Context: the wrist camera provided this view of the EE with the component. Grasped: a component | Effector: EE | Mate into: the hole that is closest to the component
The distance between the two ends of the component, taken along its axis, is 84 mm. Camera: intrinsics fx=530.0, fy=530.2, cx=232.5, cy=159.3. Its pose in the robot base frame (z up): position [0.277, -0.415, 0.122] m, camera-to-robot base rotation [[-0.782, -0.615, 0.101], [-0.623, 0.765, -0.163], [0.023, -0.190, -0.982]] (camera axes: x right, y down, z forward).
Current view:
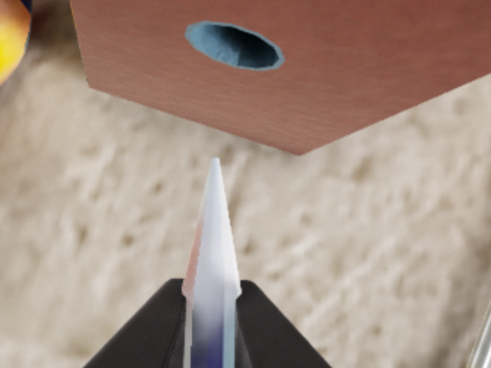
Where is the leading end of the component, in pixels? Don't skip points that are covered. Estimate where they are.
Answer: (215, 158)
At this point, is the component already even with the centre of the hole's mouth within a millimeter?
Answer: no
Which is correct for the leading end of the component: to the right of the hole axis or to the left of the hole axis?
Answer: right
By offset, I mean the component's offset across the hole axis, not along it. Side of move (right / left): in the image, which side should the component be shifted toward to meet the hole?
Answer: Left
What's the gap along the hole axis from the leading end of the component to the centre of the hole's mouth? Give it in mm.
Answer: 15.4 mm
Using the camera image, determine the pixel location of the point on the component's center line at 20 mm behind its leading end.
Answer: (210, 311)
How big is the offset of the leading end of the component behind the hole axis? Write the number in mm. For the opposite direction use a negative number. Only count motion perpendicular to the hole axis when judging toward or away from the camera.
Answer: 1.5
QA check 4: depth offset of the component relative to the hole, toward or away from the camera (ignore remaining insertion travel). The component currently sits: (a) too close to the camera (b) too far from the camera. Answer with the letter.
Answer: b
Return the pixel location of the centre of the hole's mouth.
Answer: (234, 47)
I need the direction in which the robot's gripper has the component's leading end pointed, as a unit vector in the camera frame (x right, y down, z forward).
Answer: [0.02, -0.95, 0.31]
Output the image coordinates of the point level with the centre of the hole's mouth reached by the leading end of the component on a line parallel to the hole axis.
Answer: (245, 55)
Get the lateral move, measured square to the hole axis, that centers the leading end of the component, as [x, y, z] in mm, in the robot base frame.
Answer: [1.5, 0.6, 1.6]
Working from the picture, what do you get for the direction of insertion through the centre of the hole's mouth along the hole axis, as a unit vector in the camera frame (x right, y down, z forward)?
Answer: [0.27, -0.94, 0.19]
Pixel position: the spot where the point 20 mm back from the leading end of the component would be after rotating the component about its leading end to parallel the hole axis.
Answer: (172, 305)
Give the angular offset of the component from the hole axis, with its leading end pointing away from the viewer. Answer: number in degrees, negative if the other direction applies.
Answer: 8
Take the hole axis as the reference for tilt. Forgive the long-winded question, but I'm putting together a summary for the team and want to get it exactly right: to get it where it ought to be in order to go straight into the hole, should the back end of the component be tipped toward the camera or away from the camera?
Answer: Away
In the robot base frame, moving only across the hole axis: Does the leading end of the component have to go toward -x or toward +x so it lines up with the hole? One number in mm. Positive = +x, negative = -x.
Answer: 1.5
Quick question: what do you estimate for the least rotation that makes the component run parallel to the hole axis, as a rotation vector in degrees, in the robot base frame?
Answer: [-6, -3, -14]
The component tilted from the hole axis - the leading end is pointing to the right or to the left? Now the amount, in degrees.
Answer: left, 14°
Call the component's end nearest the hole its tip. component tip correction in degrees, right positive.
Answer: 14
